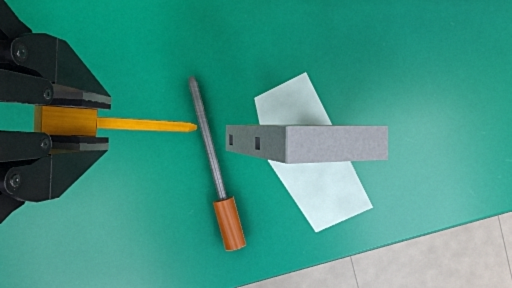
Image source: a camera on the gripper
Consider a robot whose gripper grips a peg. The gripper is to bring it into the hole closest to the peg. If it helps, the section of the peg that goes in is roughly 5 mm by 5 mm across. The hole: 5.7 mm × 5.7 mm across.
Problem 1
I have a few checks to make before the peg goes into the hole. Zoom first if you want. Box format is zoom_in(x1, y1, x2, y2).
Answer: zoom_in(130, 60, 250, 180)
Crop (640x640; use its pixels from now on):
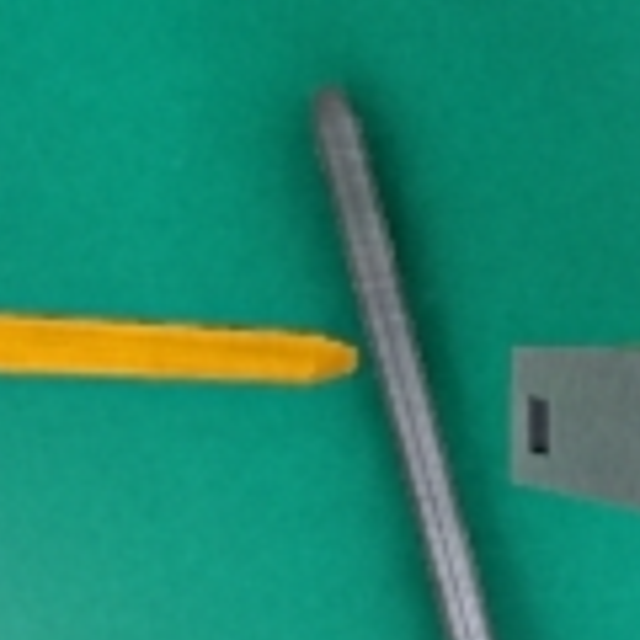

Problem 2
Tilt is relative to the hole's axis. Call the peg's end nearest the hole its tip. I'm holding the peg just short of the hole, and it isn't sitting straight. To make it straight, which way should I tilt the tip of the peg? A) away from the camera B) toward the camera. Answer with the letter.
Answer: B

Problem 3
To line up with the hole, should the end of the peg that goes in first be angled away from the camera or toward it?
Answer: toward

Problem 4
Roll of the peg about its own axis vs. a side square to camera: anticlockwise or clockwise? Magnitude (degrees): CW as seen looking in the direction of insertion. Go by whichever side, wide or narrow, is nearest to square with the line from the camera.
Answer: Hard to tell from this view: probably between 9° clockwise and 40° anticlockwise. A closer look or another angle would help.

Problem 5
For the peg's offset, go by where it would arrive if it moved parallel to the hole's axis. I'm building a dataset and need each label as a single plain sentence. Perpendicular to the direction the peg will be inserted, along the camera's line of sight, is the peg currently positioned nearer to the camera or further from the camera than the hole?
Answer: It is positioned further from the camera.

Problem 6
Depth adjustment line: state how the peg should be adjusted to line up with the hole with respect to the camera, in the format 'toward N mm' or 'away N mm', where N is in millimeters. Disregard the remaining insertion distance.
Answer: toward 5 mm

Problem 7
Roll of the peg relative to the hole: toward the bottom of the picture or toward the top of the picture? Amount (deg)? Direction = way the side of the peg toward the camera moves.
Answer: Can't tell exactly from this view: probably between 9° up and 41° down. I'd look again from closer, or from another side.

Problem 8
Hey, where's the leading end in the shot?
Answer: [350, 358]

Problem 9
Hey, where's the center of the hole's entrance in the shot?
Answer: [538, 426]

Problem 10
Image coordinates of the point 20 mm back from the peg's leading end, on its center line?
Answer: [170, 350]

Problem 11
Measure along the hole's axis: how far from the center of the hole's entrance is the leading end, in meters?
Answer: 0.018 m

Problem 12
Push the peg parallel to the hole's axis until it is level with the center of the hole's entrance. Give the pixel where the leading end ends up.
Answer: [522, 358]
